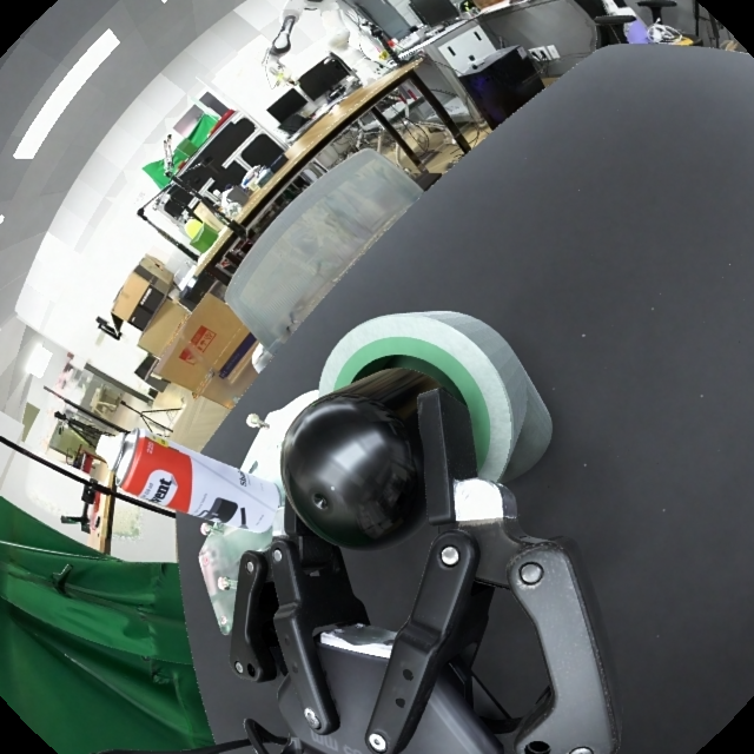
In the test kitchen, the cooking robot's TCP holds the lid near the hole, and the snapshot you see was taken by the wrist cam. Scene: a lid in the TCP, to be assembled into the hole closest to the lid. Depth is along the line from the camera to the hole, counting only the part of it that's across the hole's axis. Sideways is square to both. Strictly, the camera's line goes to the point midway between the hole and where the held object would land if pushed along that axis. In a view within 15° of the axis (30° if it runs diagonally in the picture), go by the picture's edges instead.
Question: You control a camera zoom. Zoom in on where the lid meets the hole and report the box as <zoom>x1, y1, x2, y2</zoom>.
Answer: <zoom>290, 280, 600, 590</zoom>
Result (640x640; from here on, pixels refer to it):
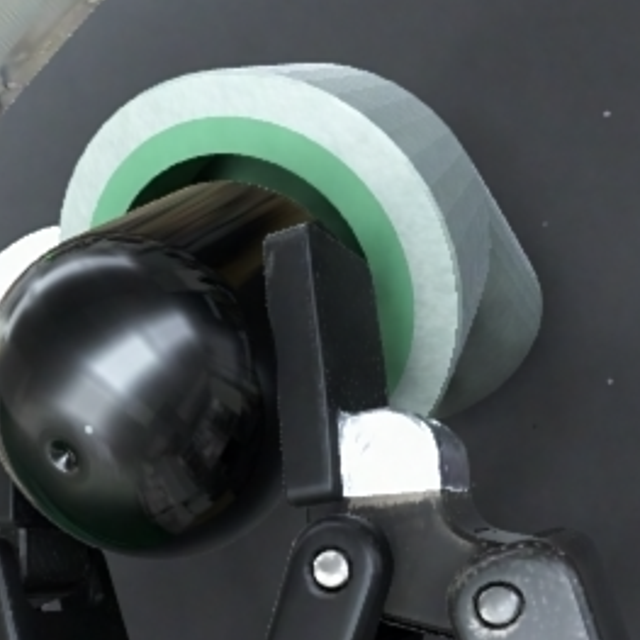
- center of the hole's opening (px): [233, 300]
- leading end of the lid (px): [235, 319]
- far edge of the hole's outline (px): [144, 366]
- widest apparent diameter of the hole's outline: 292 px
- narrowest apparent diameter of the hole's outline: 248 px
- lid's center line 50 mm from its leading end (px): [77, 445]
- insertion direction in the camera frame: [0.50, -0.20, 0.84]
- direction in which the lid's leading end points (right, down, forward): [0.49, -0.20, 0.85]
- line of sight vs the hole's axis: 33°
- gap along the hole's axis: 3 mm
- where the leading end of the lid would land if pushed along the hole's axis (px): [242, 314]
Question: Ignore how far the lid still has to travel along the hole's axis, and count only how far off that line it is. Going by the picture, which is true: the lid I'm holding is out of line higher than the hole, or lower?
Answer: lower
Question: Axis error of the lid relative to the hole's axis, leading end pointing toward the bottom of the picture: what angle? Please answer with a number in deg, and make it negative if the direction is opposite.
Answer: -1
